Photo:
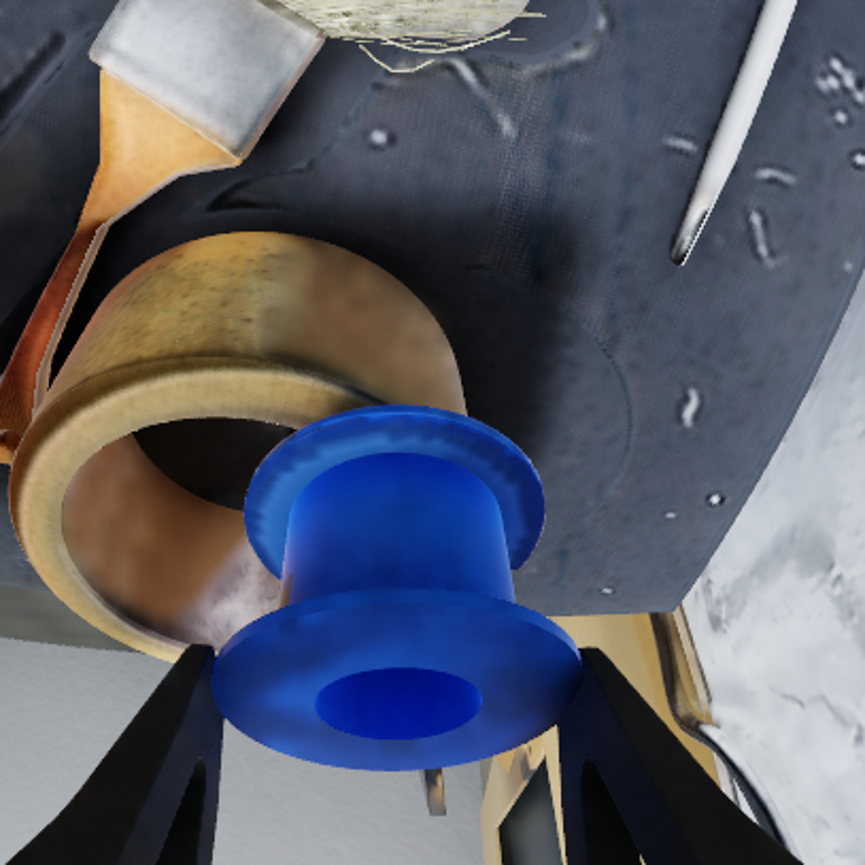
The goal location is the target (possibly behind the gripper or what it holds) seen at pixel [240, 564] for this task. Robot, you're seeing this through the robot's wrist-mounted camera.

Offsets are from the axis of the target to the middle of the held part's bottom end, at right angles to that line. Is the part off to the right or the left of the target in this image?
The right
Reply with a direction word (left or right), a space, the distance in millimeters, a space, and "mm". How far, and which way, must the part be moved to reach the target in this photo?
left 28.3 mm
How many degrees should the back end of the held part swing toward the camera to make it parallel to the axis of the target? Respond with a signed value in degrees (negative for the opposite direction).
0
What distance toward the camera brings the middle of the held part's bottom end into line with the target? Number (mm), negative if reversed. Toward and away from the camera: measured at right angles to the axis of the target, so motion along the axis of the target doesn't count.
-30.3
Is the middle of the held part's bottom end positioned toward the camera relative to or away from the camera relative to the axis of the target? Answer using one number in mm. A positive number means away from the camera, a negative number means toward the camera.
-30.3
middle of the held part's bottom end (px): (395, 522)
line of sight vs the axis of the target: 53 degrees
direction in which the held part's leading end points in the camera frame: [0.01, -0.64, 0.77]
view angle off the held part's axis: 48 degrees
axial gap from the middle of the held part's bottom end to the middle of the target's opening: 12.0 mm
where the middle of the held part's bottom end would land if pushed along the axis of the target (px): (392, 472)
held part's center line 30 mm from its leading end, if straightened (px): (402, 683)
